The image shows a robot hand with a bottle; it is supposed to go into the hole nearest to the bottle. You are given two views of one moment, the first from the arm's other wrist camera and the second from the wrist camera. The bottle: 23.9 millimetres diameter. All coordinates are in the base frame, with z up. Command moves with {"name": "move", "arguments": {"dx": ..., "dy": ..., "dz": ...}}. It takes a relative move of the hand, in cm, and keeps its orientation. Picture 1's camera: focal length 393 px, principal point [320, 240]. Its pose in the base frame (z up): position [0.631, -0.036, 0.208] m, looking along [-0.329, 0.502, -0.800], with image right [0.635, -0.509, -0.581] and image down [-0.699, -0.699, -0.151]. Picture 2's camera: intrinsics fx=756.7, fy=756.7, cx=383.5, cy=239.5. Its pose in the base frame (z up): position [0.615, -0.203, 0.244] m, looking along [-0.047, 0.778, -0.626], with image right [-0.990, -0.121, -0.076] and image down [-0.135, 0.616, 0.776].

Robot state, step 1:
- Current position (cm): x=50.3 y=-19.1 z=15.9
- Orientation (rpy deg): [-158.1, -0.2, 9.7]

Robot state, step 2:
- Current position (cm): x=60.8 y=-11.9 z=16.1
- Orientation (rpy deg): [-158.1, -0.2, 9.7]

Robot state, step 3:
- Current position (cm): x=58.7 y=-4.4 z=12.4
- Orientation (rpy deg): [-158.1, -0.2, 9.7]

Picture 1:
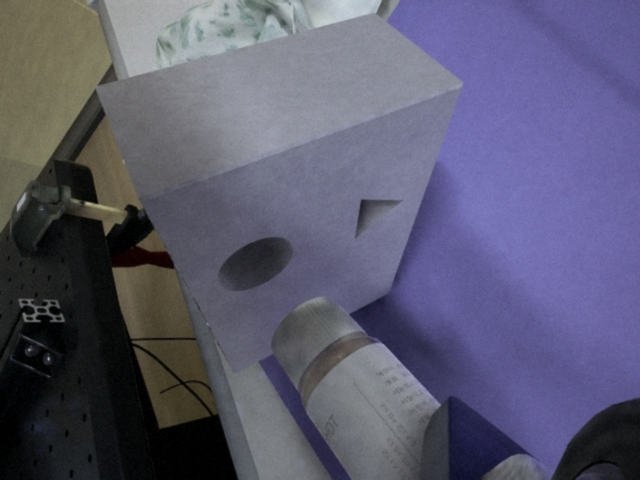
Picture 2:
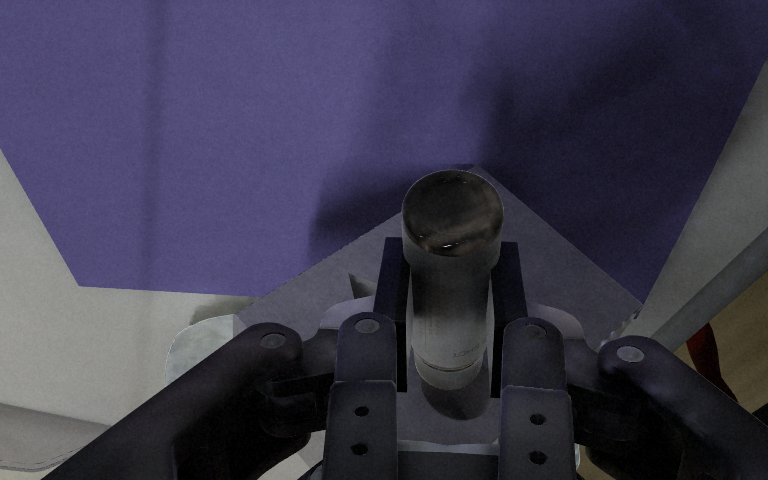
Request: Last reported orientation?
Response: [-158.1, -0.2, 9.7]
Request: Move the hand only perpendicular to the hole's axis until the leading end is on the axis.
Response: {"name": "move", "arguments": {"dx": -1.0, "dy": 0.0, "dz": -0.9}}
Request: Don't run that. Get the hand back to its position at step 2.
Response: {"name": "move", "arguments": {"dx": 2.1, "dy": -7.5, "dz": 3.7}}
